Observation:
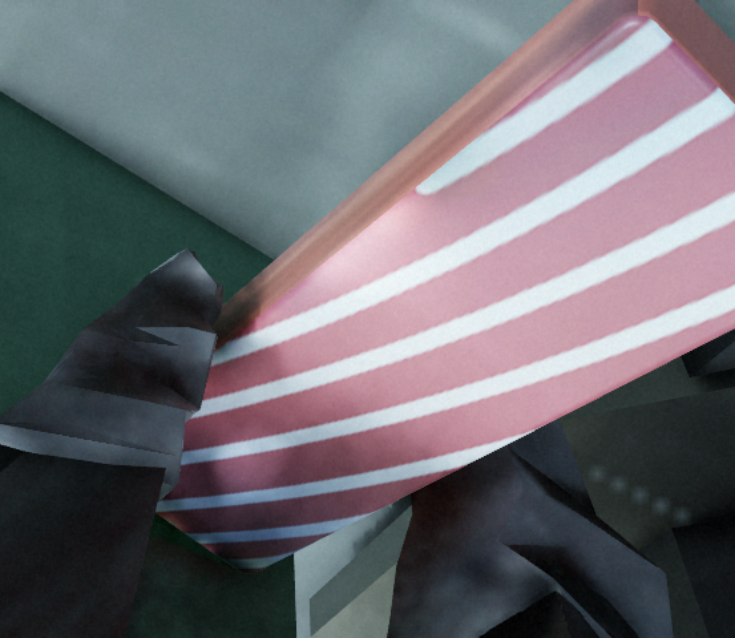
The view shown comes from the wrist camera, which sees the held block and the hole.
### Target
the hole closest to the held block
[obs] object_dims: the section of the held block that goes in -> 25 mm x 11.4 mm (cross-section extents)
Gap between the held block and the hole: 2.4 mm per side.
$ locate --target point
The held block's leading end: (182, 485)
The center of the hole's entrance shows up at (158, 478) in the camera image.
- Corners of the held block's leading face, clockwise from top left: (119, 392), (273, 505), (247, 579), (80, 462)
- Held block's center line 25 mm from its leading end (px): (308, 400)
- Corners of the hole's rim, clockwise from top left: (63, 379), (252, 468), (252, 575), (42, 490)
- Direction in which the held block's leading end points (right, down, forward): [-0.59, 0.47, 0.66]
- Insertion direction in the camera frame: [-0.65, 0.54, 0.54]
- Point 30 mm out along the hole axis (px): (321, 351)
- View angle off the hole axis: 46°
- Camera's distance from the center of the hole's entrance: 11.9 cm
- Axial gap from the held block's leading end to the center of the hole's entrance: 2.8 mm
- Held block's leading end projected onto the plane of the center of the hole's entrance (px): (169, 495)
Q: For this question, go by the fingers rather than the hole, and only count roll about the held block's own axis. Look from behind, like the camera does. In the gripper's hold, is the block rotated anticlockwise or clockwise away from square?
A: It's rotated clockwise by 11 degrees.
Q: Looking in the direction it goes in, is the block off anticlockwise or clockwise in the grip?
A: clockwise
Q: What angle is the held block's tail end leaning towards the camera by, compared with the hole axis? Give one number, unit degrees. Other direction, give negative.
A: 8
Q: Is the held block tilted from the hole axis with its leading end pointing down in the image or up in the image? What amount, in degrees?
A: 2° up
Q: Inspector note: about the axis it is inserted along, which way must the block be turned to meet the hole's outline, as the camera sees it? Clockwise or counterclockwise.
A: counterclockwise
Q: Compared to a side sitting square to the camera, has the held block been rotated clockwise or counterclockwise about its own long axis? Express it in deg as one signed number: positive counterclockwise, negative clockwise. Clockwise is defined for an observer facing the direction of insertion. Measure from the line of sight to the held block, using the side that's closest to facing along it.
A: 26
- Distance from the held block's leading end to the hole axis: 2.5 mm
